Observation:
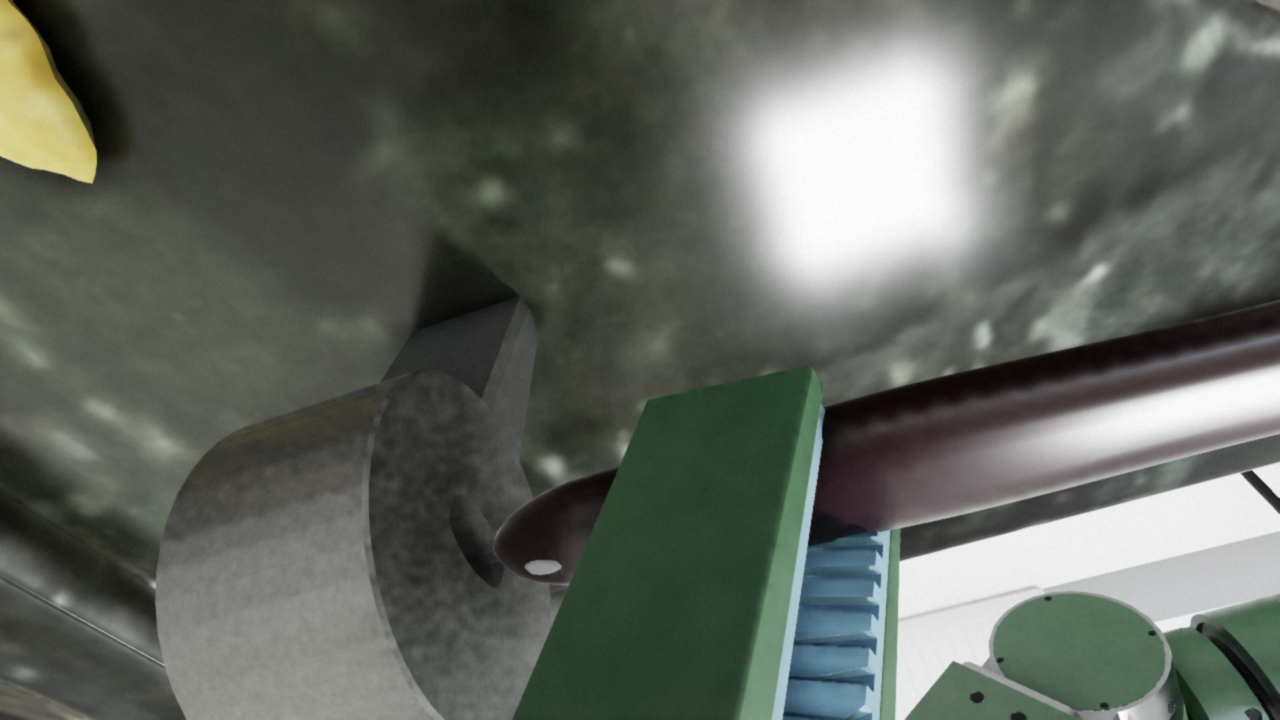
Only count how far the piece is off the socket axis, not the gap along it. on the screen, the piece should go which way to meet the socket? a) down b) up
b
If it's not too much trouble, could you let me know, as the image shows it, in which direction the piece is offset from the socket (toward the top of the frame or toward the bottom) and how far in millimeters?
Toward the bottom of the frame, 3 mm
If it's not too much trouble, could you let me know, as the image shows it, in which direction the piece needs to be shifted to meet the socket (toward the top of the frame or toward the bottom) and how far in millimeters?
Toward the top of the frame, 3 mm
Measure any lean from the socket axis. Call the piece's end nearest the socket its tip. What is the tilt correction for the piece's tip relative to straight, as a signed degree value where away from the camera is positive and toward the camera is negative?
-19.7°
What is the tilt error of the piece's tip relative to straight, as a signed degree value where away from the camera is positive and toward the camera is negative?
+19.7°
